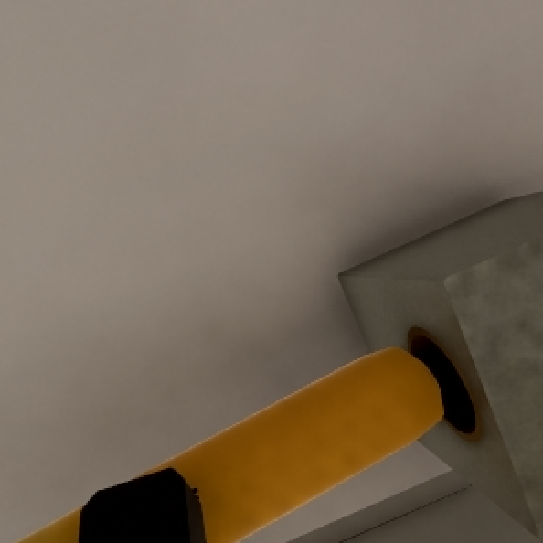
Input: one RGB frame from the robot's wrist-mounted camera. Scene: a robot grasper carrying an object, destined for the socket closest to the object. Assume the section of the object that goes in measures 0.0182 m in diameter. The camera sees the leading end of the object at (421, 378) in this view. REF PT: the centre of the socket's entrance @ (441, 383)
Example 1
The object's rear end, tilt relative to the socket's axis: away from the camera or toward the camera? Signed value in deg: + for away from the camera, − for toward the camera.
-6

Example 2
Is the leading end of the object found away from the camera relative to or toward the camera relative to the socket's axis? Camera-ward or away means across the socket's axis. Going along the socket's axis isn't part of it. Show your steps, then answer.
Leading end at (421, 378), socket at (441, 383)
Gap along the axis ≈ 1.9 mm
Pushed straight in, it lands at (431, 374)
Its miss has a component of 3.9 px away from the camera
Scale that way ≈ 1.77 px/mm
Offset = 3.9 / 1.77 = 2.2 mm
Answer: Away

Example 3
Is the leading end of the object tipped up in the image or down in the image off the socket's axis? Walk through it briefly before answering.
Leading end at (421, 378)
30 mm back along its center line: (284, 454)
If it were straight, that would be at (276, 439)
The difference has a component of 16.9 px down in the image
At about 5.4 px/mm, that's 16.9 / 5.4 = 3.1 mm
Its rear end leans asin(3.1 / 30) = 6° that way, so its leading end points up in the image
Answer: Up
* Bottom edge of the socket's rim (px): (469, 434)
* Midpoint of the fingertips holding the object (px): (171, 508)
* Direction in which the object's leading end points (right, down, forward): [0.88, -0.47, 0.04]
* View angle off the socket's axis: 72°
